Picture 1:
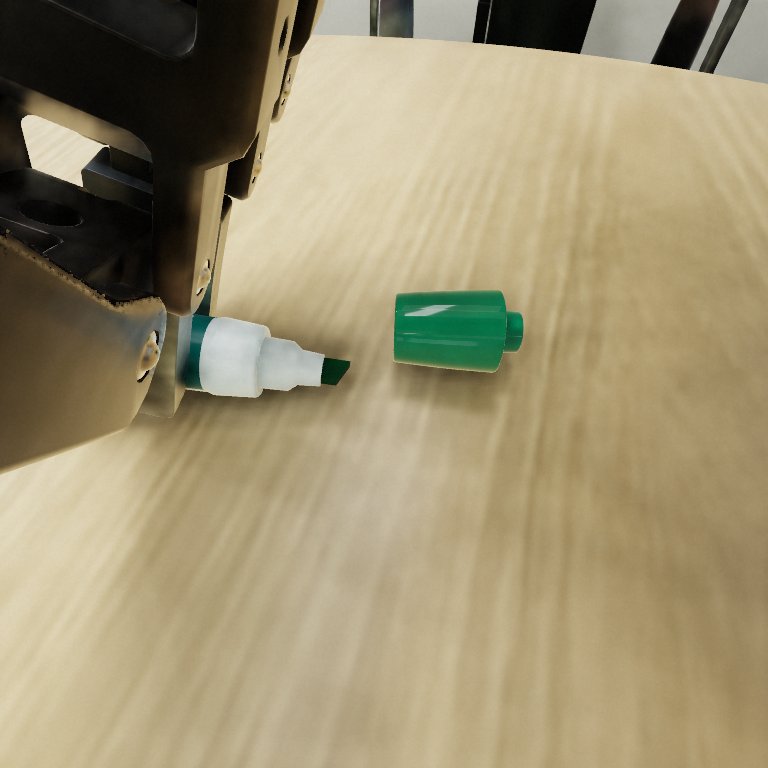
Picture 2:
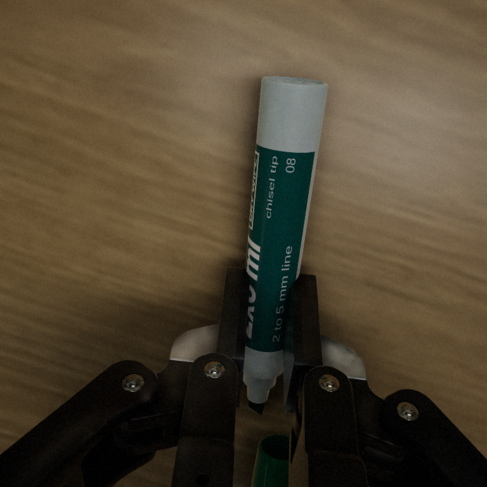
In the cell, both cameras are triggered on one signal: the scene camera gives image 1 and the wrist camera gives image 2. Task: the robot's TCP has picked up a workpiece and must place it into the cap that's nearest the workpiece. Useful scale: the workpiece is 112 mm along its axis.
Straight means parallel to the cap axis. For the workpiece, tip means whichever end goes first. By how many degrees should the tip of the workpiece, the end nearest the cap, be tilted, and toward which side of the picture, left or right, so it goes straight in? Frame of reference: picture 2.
2° to the right
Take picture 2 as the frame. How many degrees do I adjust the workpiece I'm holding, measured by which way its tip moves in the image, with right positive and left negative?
2°
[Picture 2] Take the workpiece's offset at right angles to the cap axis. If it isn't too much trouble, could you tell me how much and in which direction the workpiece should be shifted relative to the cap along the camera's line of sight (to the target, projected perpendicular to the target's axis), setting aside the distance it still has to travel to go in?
4.7 mm toward the camera
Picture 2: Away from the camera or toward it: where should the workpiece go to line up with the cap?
Toward it
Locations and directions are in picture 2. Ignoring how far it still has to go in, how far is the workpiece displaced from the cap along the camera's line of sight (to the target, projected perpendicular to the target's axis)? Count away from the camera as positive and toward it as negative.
+4.7 mm
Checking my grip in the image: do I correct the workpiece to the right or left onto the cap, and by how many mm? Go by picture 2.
Right, 9.0 mm
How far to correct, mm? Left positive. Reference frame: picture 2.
-9.0 mm
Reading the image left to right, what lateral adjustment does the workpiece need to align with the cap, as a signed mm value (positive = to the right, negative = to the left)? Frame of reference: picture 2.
+9.0 mm
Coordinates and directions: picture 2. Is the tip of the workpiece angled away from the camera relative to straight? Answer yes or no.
yes
